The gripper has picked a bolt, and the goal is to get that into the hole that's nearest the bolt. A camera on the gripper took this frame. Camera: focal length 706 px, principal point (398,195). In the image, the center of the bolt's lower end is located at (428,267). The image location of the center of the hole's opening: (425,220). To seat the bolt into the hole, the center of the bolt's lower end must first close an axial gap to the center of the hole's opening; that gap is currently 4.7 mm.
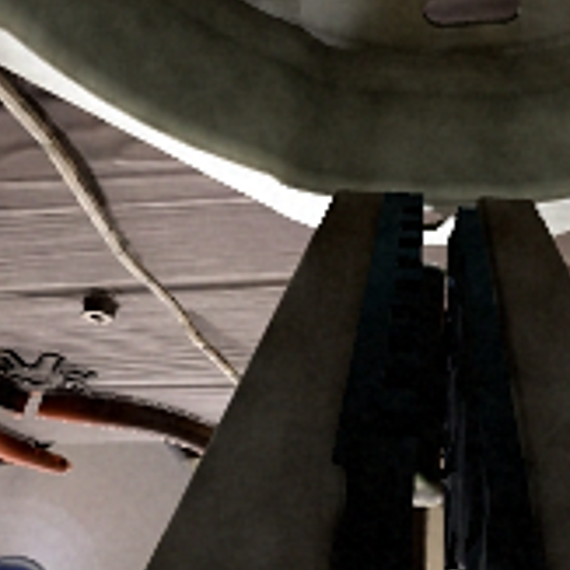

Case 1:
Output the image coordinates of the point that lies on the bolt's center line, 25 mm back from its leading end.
(419,490)
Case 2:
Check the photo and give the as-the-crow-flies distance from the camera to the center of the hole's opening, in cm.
8.5 cm
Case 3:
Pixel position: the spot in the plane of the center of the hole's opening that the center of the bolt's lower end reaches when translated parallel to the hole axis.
(429,233)
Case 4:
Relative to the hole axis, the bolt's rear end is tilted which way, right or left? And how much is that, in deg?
left, 1 degree
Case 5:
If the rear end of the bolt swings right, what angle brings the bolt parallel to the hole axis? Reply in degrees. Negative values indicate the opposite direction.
1
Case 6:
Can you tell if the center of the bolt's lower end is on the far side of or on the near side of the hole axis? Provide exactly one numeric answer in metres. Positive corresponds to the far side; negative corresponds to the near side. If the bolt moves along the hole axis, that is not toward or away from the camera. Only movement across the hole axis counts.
0.0030
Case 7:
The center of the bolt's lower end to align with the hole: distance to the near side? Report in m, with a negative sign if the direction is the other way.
0.0030
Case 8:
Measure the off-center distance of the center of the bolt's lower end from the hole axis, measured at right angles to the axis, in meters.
0.0030 m
